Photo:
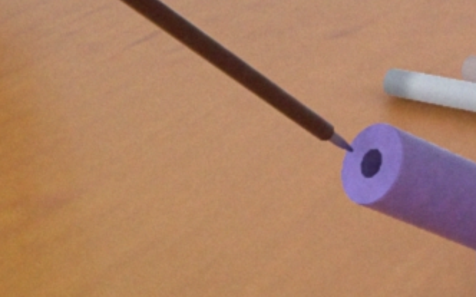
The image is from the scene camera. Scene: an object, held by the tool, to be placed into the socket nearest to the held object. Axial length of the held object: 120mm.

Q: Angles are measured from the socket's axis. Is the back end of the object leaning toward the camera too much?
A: Yes
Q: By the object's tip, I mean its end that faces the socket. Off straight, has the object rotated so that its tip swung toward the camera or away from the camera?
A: Away from the camera
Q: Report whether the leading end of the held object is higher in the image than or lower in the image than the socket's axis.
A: Higher
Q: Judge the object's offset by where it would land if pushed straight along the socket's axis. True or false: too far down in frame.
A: False
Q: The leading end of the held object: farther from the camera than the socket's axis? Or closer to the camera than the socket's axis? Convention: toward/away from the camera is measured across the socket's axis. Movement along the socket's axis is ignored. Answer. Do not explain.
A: Farther
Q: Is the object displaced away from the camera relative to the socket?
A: Yes
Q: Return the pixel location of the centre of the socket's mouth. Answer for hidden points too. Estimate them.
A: (371, 163)
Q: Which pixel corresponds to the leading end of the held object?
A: (353, 151)
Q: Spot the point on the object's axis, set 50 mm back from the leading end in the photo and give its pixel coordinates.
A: (226, 61)
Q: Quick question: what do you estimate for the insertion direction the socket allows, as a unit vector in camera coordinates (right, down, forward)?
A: [0.70, 0.35, 0.62]
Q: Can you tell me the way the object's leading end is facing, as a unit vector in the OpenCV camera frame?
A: [0.45, 0.40, 0.80]
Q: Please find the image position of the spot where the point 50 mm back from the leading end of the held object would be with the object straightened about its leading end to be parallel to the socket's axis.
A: (162, 71)
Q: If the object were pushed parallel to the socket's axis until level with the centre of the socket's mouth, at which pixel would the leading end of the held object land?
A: (366, 157)
